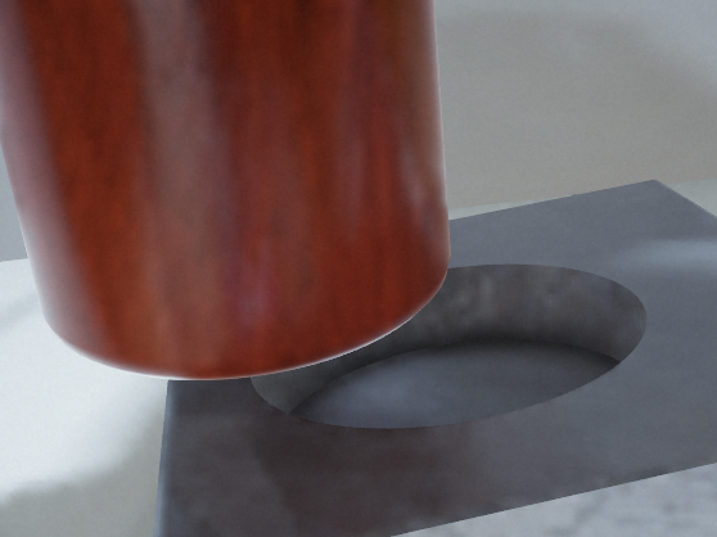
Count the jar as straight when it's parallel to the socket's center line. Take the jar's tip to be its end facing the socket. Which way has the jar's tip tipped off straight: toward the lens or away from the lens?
Away from the lens, by 6°.

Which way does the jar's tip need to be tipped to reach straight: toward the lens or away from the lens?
Toward the lens, by 6°.

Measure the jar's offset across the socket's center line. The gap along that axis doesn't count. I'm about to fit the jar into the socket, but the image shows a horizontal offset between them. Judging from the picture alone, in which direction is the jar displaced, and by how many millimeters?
Left, 33.0 mm.

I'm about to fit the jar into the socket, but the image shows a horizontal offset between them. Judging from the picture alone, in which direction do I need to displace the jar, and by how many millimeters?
Right, 33.0 mm.

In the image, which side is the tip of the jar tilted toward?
Left

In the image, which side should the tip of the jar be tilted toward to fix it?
Right

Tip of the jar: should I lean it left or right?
Right.
